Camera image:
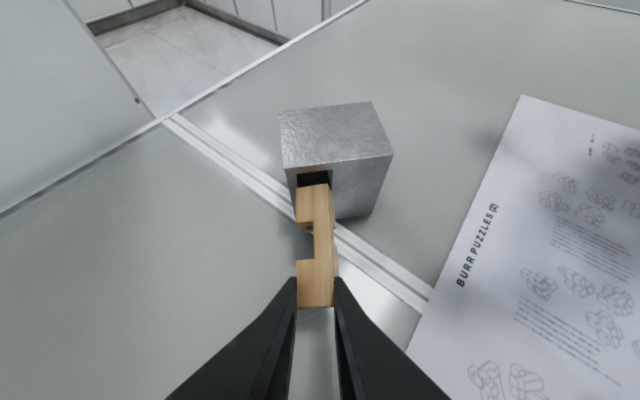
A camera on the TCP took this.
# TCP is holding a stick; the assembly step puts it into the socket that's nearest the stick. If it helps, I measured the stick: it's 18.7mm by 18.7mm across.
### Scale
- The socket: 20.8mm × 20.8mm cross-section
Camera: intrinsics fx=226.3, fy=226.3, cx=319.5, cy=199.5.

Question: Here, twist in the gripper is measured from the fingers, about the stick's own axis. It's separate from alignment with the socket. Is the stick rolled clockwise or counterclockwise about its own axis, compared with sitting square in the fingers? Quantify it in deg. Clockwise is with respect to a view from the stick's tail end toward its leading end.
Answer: counterclockwise, 13°
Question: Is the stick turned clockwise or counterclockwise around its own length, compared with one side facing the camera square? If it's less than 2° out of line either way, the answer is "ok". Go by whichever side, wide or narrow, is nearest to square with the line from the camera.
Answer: counterclockwise
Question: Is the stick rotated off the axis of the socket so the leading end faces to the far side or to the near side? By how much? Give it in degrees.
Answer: near side, 6°
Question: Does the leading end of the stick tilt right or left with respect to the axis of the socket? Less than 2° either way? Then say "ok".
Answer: right
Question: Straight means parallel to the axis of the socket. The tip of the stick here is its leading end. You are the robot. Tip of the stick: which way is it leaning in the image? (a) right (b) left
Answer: a
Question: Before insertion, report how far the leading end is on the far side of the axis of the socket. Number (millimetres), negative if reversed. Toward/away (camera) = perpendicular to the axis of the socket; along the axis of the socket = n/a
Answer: 5.2
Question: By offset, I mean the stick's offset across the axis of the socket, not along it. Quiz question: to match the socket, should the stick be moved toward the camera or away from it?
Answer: Toward it
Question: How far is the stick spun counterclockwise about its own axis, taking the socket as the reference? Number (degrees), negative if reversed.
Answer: 13
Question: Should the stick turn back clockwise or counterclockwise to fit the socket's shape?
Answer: clockwise
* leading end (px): [315, 192]
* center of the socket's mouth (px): [314, 183]
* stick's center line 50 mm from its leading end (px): [319, 281]
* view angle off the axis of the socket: 54°
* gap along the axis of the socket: 2.9 mm
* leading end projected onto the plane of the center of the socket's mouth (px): [314, 188]
